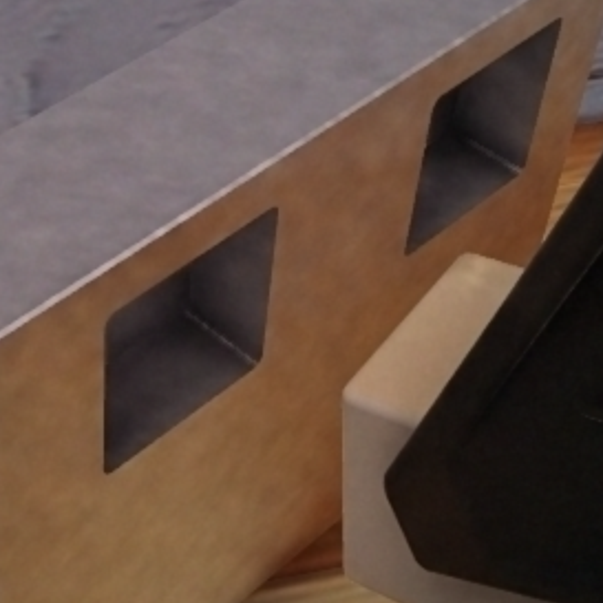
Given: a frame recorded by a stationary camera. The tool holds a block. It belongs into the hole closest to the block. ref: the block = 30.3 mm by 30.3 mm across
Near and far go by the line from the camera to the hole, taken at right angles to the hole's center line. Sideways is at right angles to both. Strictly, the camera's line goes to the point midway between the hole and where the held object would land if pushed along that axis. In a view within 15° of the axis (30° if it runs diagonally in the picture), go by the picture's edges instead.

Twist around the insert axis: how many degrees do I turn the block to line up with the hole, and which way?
2°, counterclockwise
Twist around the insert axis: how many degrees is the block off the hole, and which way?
2°, clockwise
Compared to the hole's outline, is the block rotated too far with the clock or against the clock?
with
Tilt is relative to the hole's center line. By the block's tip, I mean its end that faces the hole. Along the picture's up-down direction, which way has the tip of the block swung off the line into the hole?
Downward
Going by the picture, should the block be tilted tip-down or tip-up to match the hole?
tip-up
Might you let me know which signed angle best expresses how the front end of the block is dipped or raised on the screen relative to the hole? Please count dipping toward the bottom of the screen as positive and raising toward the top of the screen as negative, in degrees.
+15°
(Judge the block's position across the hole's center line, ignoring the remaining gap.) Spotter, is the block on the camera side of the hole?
Yes
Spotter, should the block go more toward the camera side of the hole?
No
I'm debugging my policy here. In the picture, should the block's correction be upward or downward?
Downward
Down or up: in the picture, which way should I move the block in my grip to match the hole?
down
